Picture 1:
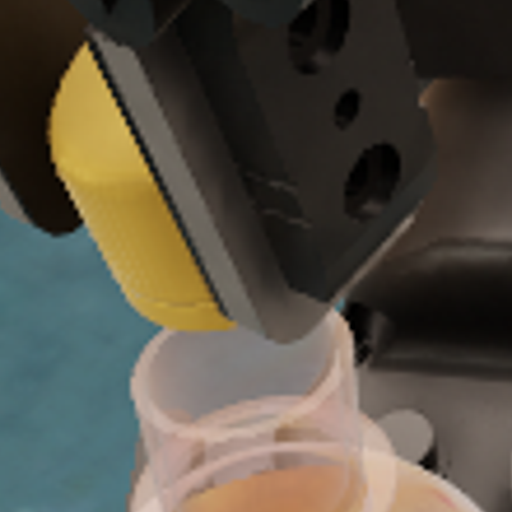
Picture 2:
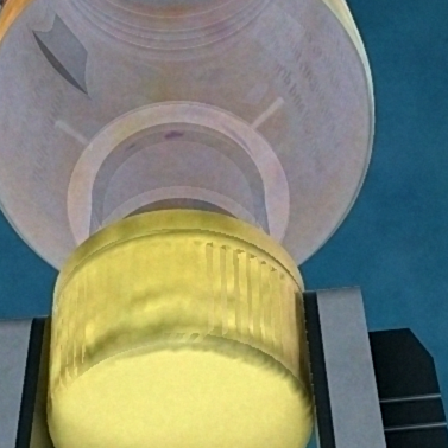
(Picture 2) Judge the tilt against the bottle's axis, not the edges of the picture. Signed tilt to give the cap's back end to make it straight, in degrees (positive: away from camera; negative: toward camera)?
-14°
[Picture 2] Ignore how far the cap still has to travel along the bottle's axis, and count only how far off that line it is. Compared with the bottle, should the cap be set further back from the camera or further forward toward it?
Further back
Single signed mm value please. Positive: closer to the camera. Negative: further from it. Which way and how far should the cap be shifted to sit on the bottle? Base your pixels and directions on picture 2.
-5
